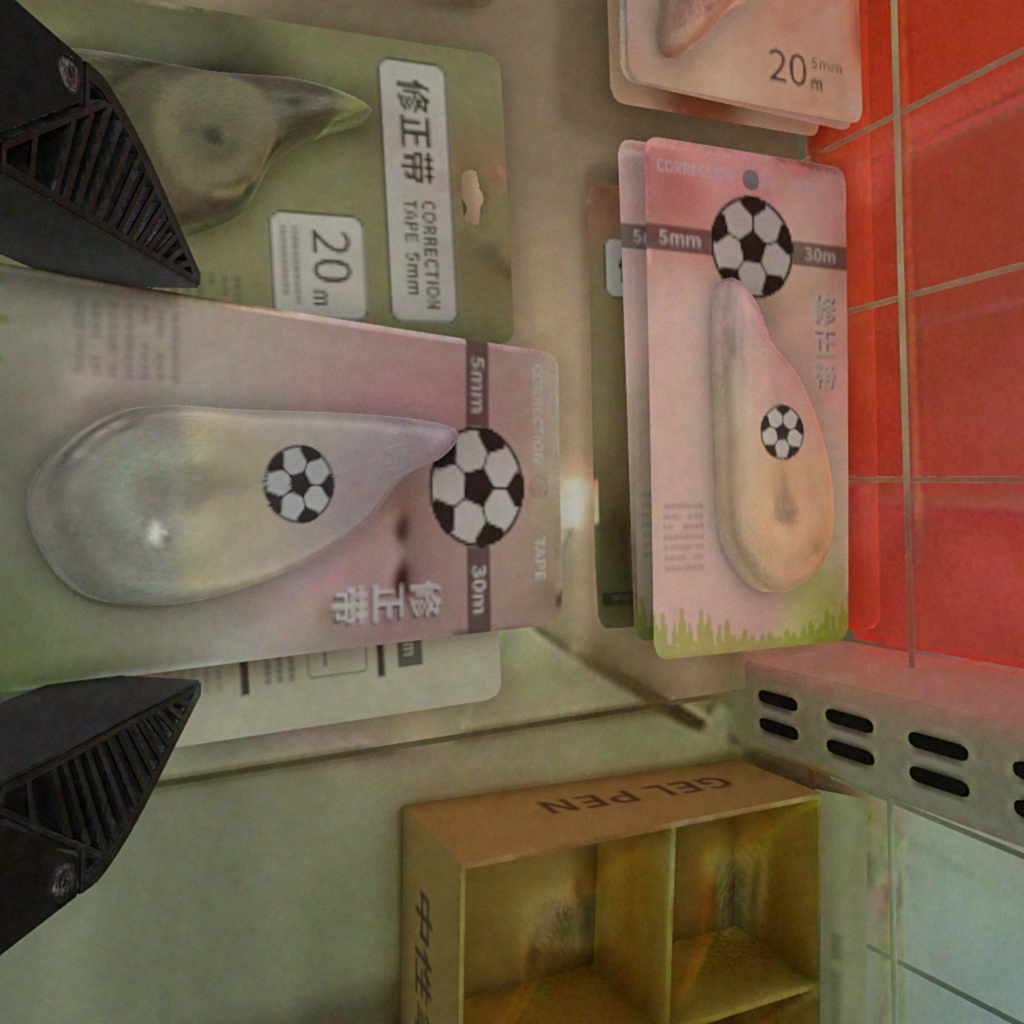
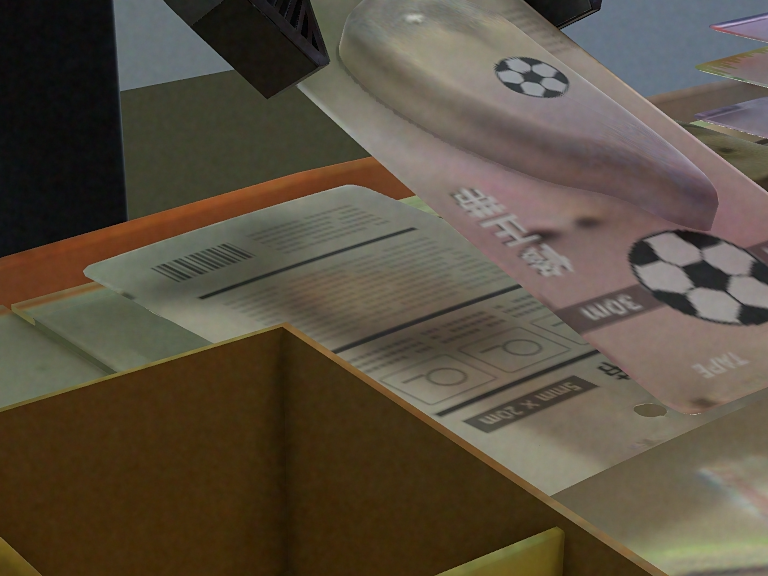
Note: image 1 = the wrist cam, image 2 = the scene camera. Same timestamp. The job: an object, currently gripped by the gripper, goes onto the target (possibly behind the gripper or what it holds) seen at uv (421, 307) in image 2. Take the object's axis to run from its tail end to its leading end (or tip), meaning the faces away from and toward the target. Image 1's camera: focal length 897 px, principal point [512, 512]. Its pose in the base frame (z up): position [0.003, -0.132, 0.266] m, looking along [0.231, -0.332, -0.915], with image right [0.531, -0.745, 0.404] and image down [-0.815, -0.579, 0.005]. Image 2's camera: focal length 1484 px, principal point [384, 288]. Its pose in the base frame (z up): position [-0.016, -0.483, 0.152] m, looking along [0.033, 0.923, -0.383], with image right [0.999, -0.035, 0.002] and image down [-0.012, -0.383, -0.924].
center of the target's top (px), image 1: [218, 569]
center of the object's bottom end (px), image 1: [312, 484]
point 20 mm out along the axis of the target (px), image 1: [226, 574]
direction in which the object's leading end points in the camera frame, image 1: [-0.67, -0.02, 0.74]
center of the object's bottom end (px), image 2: [548, 154]
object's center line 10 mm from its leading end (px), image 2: [559, 117]
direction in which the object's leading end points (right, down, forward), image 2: [-0.18, 0.77, 0.61]
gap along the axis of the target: 38 mm
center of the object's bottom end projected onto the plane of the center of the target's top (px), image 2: [541, 309]
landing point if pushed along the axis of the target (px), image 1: [285, 487]
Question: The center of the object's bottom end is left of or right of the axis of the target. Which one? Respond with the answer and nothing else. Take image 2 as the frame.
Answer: right
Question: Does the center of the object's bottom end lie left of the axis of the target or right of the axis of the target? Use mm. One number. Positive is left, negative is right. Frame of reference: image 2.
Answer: -28
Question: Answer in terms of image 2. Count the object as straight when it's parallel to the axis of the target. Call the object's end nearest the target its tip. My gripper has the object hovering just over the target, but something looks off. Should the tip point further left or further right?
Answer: Further right.
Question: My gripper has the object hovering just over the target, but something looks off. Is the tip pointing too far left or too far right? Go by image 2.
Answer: Too far left.
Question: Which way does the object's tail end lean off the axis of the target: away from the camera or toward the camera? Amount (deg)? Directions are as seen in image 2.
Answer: toward, 15 degrees
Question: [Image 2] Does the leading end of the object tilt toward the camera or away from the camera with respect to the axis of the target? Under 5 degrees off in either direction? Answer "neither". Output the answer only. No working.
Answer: away
